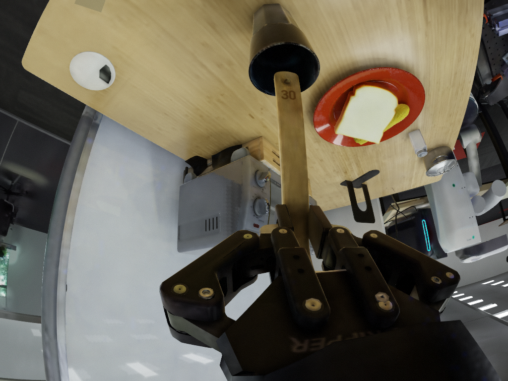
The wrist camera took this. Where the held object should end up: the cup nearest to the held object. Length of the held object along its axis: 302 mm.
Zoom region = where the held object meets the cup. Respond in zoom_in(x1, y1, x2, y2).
zoom_in(230, 0, 400, 170)
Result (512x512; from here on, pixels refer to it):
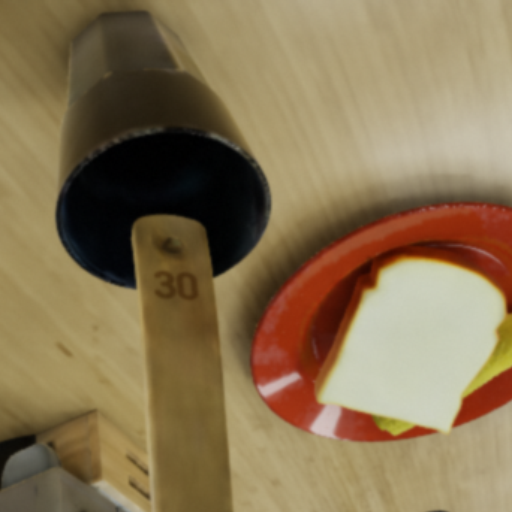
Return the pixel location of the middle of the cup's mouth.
[165, 217]
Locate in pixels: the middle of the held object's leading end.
[166, 221]
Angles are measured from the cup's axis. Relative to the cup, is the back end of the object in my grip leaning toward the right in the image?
No
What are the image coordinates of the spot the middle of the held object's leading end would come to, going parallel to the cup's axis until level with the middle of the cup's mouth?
[161, 202]
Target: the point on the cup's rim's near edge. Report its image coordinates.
[145, 135]
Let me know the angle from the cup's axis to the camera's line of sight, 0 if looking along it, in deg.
40.0°
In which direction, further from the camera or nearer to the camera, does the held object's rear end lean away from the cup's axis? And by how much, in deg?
Further, 2.8°
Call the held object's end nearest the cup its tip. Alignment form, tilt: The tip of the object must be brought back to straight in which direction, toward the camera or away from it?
The tip must be brought back 2.8° away from the camera.
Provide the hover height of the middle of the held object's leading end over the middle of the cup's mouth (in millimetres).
11.1 mm
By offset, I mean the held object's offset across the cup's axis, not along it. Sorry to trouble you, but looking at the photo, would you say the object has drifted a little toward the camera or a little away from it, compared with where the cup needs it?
toward
